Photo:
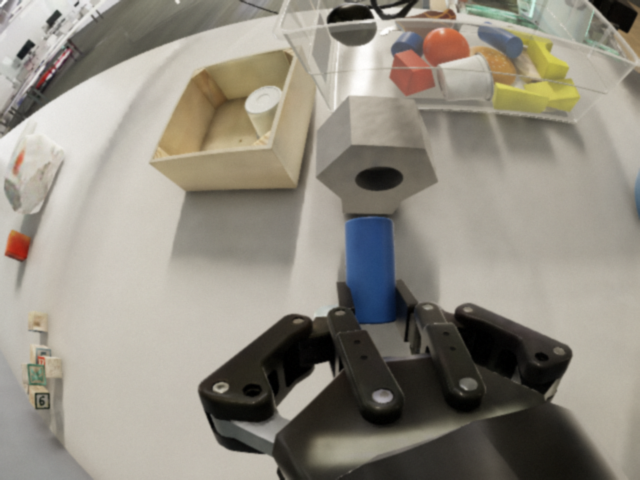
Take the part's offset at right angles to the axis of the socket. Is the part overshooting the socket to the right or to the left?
left
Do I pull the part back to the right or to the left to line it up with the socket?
right
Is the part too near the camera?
Yes
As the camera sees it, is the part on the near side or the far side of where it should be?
the near side
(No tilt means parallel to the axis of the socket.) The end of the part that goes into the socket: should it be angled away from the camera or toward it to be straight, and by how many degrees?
Away from the camera, 9°
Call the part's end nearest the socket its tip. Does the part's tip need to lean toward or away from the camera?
It needs to lean away from the camera.
